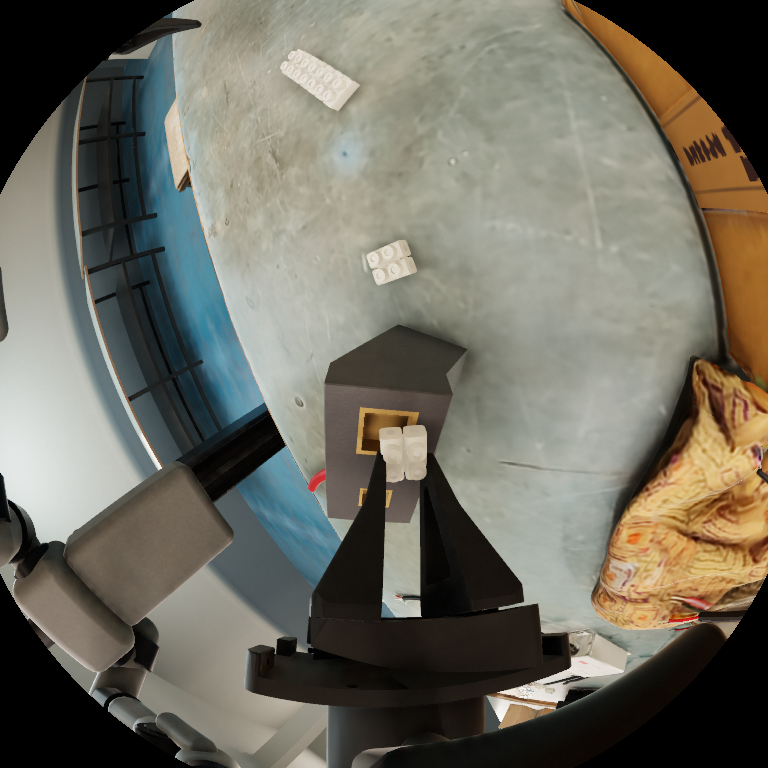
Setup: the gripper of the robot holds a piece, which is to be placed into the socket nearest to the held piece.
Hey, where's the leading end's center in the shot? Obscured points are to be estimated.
(402, 447)
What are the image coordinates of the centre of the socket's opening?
(385, 434)
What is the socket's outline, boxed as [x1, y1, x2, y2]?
[361, 412, 412, 453]
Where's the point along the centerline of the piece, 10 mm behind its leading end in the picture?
(404, 459)
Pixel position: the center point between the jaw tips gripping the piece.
(403, 457)
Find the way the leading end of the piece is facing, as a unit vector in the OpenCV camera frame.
[-0.04, -0.36, 0.93]
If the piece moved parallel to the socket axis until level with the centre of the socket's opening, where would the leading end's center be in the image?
(402, 441)
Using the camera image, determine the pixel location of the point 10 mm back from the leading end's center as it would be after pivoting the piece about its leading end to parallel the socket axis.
(403, 463)
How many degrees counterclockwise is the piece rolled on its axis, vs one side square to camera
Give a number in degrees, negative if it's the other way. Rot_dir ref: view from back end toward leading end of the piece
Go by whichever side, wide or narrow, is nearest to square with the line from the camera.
-6
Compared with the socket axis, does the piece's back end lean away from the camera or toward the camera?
toward
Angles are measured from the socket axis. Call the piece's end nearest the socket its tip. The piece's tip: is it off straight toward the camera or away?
Away, by 12°.
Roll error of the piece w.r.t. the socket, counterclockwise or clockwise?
counterclockwise
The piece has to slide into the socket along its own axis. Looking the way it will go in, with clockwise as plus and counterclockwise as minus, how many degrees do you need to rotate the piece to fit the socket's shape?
+10°
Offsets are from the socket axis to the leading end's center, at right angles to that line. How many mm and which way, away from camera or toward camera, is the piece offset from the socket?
5 mm away from the camera.
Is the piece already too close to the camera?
No
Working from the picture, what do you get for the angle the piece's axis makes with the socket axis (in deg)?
12°
